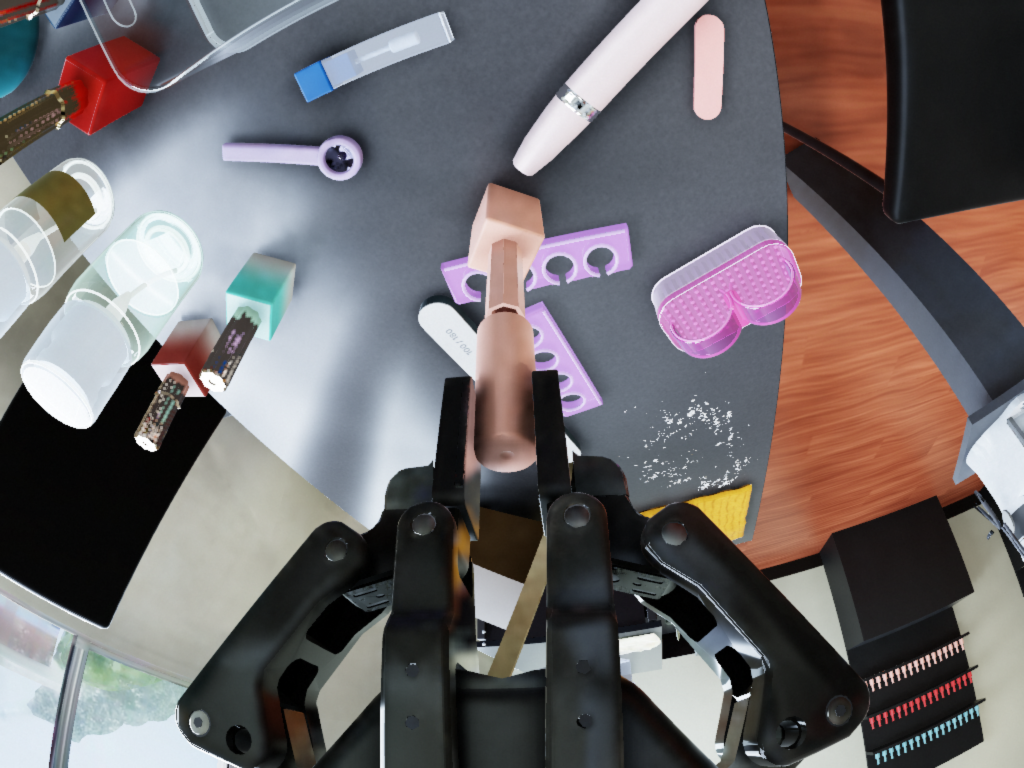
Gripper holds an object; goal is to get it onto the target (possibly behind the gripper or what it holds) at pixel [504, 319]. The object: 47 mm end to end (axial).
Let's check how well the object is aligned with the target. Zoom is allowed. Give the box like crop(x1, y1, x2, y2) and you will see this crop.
crop(350, 240, 590, 480)
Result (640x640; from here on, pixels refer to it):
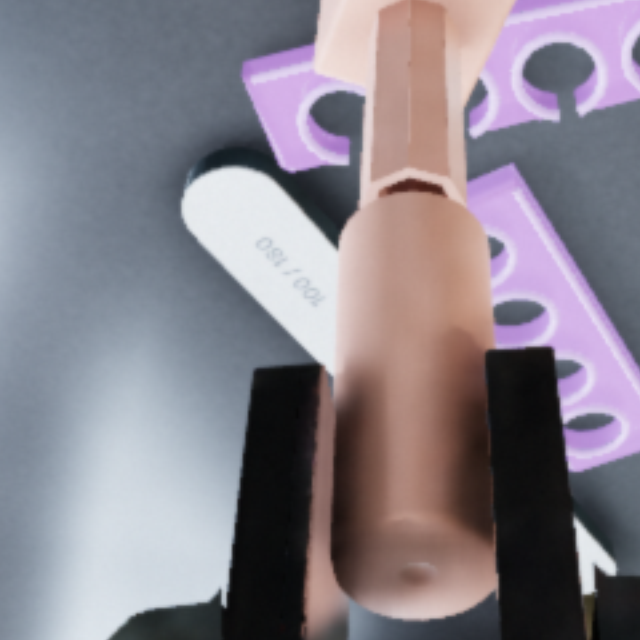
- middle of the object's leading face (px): [413, 251]
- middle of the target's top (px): [412, 211]
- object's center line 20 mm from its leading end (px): [415, 369]
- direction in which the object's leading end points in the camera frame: [-0.02, -0.71, 0.70]
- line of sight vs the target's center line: 39°
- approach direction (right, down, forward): [-0.01, -0.73, 0.68]
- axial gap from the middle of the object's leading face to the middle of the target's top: 11 mm
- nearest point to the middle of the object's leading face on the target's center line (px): [412, 266]
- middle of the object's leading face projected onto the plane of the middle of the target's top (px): [413, 196]
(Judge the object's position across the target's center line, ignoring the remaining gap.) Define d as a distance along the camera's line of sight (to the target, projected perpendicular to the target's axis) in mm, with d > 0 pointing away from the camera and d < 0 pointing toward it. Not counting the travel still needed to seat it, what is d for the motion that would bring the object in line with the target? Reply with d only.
2
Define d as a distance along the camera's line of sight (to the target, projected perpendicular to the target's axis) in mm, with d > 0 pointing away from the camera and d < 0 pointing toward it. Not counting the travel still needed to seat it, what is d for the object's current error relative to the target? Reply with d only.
-2
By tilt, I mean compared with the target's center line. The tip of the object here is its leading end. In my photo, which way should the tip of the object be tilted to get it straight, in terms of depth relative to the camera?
Toward the camera
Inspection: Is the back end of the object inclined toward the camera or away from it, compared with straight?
The back end is inclined 2° toward the camera.
